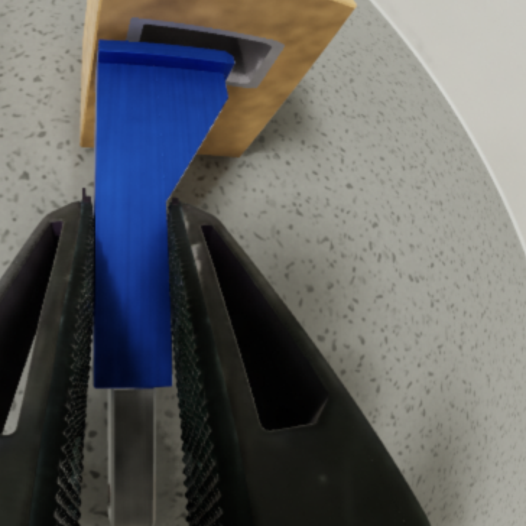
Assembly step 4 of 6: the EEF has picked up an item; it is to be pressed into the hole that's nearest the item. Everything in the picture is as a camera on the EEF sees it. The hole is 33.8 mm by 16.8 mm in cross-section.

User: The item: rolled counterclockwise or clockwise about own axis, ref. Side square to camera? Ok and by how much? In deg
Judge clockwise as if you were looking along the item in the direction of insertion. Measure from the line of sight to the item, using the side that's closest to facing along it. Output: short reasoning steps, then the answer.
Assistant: Across its leading end, its midline runs from [96, 61] to [224, 71]
Square to the camera, that would run from [97, 71] to [227, 61]
So it's rolled about 15° clockwise
Answer: Clockwise, 15 degrees

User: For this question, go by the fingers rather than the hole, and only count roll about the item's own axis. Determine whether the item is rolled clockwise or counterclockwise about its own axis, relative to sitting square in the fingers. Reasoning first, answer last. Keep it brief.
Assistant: Across its leading end, its midline runs from [96, 61] to [224, 71]
Square in the fingers, that would run from [96, 66] to [226, 66]
So it's rolled about 7° clockwise
Answer: Clockwise

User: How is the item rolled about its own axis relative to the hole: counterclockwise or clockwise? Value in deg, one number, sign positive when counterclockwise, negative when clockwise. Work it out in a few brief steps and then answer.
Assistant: Across its leading end, its midline runs from [96, 61] to [224, 71]
Matched to the hole, that would run from [96, 59] to [223, 73]
So it's rolled about 3° counterclockwise
Answer: 3

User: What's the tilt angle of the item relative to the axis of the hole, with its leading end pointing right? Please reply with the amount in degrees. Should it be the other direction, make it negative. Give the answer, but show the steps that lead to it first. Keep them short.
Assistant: Leading end at [162, 65]
50 mm back along its center line: [177, 262]
If it were straight, that would be at [181, 261]
The difference has a component of 4.8 px left
At about 5.06 px/mm, that's 4.8 / 5.06 = 0.9 mm
Its tail end leans asin(0.9 / 50) = 1° that way, so its leading end points right
Answer: 1

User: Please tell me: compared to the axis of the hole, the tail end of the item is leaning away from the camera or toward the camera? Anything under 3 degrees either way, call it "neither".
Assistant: neither
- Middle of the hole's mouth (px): [202, 56]
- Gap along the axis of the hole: 2.3 mm
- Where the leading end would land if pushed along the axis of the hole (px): [161, 58]
